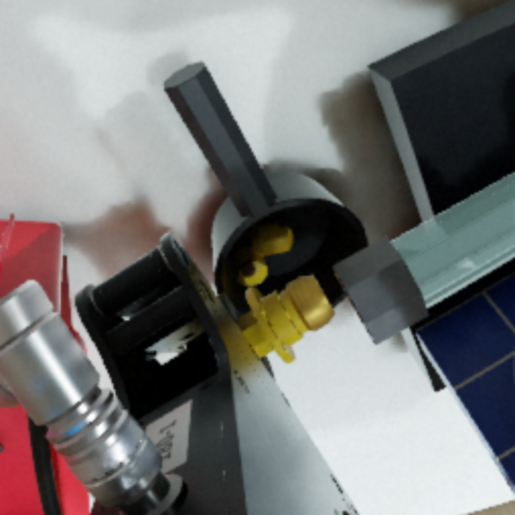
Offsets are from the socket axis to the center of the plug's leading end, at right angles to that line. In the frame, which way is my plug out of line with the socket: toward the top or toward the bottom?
top
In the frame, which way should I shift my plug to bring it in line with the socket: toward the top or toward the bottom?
bottom
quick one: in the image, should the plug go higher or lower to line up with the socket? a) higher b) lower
b
